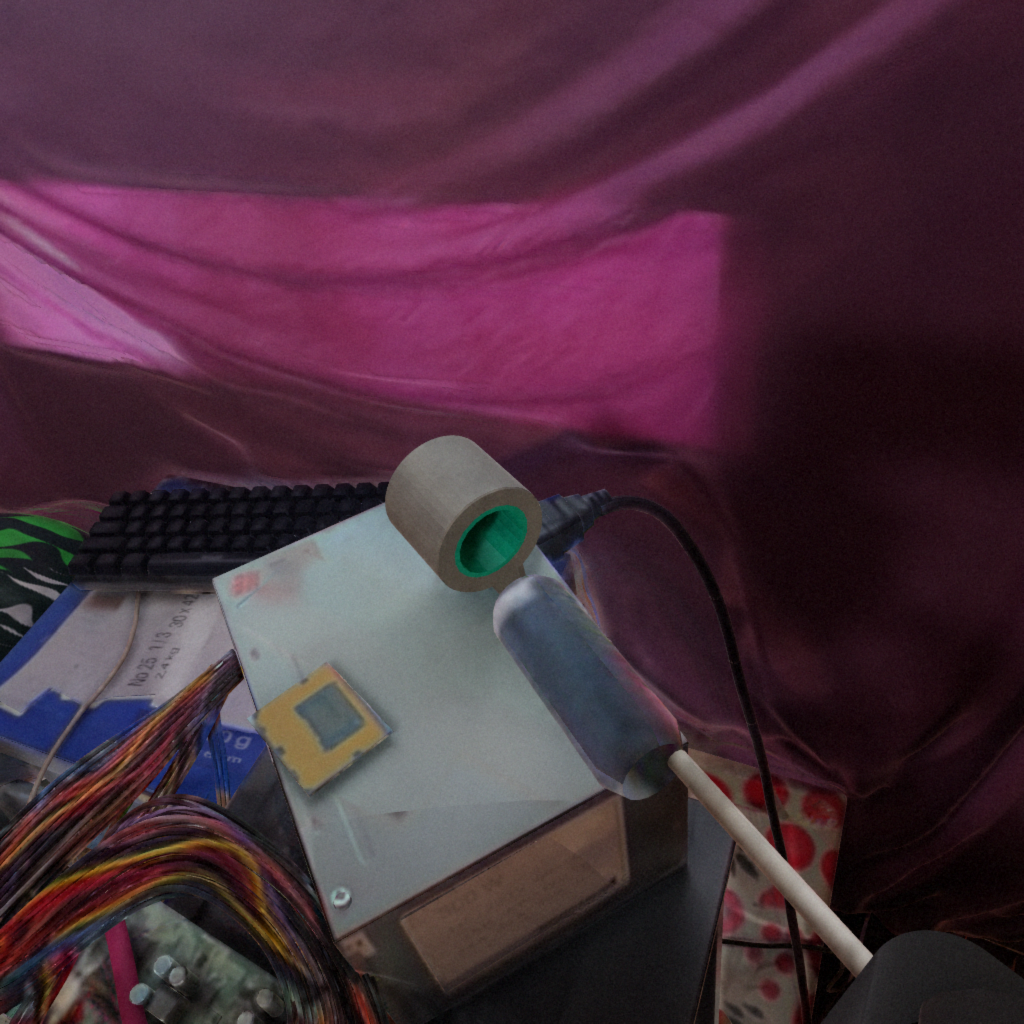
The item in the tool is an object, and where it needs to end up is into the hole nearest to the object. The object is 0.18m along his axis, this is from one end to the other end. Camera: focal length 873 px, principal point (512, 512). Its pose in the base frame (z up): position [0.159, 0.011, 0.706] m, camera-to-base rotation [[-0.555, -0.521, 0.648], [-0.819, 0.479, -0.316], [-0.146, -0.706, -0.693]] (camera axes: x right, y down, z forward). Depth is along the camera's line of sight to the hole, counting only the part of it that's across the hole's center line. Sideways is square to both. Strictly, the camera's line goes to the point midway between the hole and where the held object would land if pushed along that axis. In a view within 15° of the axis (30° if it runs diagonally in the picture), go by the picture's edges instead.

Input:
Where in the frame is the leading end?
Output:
(521, 600)

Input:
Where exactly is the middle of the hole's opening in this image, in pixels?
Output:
(491, 541)

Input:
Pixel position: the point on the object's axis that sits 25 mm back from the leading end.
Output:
(568, 657)

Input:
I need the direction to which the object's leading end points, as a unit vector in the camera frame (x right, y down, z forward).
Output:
[-0.46, -0.50, 0.74]

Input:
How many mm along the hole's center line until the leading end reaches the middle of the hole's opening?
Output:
34.0 mm

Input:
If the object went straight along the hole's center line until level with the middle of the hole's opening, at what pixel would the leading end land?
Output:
(456, 532)

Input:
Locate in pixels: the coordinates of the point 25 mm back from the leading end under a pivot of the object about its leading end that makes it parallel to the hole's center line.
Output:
(577, 658)

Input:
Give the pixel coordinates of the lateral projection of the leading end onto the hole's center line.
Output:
(557, 607)

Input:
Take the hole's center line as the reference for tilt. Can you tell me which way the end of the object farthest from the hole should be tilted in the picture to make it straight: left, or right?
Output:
Right

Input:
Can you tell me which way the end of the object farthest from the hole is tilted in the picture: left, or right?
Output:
Left

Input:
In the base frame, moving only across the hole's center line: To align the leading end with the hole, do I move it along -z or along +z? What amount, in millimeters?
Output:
11.3 mm -z

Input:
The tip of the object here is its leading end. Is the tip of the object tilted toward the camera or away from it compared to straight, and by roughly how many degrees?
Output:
Away from the camera, 7°

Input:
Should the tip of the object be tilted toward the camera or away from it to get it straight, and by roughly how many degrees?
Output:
Toward the camera, 7°

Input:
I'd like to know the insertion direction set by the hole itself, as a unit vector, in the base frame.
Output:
[1.00, 0.00, 0.00]

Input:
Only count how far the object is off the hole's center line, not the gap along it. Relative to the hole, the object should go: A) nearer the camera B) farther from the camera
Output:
B

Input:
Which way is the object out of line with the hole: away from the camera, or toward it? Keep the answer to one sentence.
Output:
It is out of line toward the camera.

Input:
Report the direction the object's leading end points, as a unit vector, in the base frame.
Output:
[0.99, -0.10, -0.09]

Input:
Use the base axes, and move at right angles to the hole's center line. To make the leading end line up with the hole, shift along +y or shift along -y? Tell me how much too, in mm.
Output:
10.2 mm -y
